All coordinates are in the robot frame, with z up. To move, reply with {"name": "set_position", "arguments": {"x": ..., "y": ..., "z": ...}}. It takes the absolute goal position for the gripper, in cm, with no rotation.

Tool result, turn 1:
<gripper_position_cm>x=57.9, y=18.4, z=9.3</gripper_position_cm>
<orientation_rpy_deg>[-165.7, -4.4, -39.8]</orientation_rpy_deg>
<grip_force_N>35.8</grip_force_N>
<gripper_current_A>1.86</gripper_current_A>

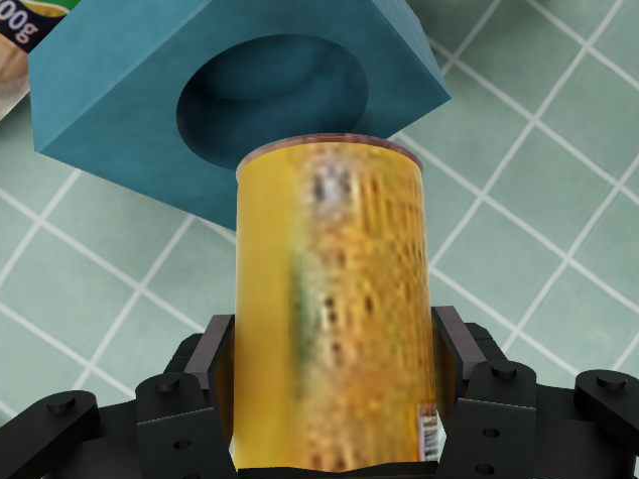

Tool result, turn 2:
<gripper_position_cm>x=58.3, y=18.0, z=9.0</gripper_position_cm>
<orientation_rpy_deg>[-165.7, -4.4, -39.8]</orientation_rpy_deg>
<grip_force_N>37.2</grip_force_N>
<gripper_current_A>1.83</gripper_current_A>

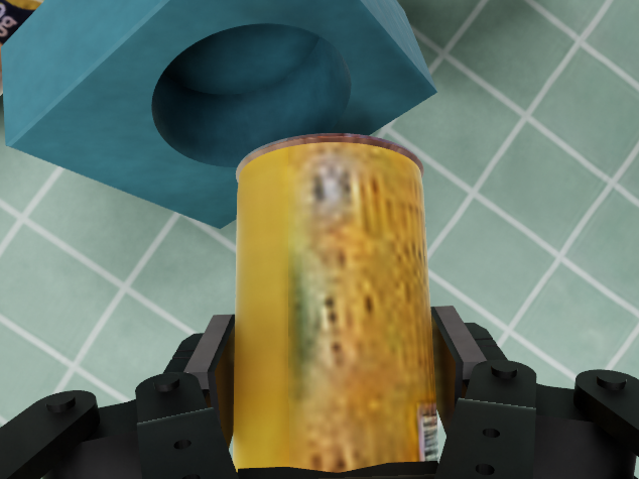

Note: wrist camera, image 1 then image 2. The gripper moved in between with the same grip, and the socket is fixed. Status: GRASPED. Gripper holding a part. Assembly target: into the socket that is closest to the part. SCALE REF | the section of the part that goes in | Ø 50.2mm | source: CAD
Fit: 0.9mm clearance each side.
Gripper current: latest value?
1.83 A
